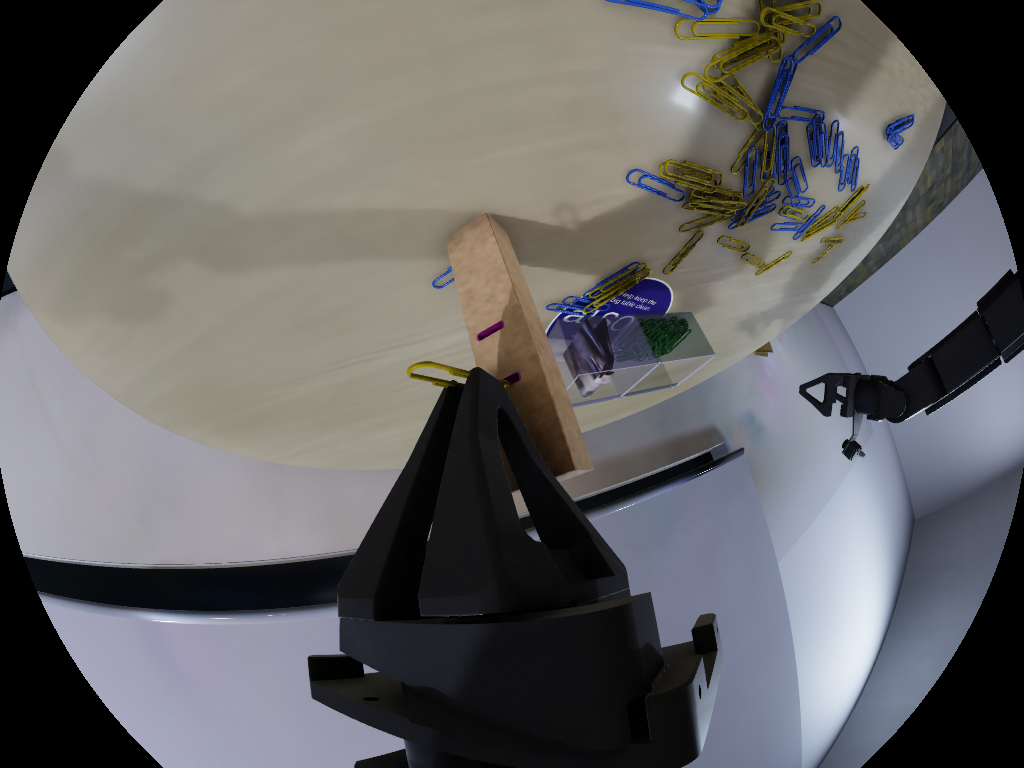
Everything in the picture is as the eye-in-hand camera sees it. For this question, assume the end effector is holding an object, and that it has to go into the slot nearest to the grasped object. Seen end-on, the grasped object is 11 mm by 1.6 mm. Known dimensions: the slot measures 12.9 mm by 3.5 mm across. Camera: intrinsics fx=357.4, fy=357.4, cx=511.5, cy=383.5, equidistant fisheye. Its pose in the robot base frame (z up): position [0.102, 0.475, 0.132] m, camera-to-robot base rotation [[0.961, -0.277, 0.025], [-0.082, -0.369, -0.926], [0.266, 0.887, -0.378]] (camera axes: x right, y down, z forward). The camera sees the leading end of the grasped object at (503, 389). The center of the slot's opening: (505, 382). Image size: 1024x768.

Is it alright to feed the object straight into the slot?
Not yet. Tilt the object's rear end 5° up in the image and 2° away from the camera, pivoting on its leading end. Shift the object 2.6 mm up in the image. Then slide it straight in.

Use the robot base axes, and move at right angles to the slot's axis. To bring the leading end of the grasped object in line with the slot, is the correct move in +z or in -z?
-z

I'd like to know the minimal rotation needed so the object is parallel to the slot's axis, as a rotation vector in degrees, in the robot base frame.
[-4, -2, -2]

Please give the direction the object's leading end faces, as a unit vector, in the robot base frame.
[0.47, -0.88, -0.08]

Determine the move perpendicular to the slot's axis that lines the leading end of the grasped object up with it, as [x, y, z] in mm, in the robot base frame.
[1.3, 0.7, -2.2]
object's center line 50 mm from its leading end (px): (409, 369)
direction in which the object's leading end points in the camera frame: [0.50, 0.12, 0.86]

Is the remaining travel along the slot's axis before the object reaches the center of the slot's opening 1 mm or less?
yes
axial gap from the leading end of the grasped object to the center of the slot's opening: 0.1 mm
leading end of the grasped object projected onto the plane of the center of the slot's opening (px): (503, 389)
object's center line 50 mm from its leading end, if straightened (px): (410, 353)
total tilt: 5°
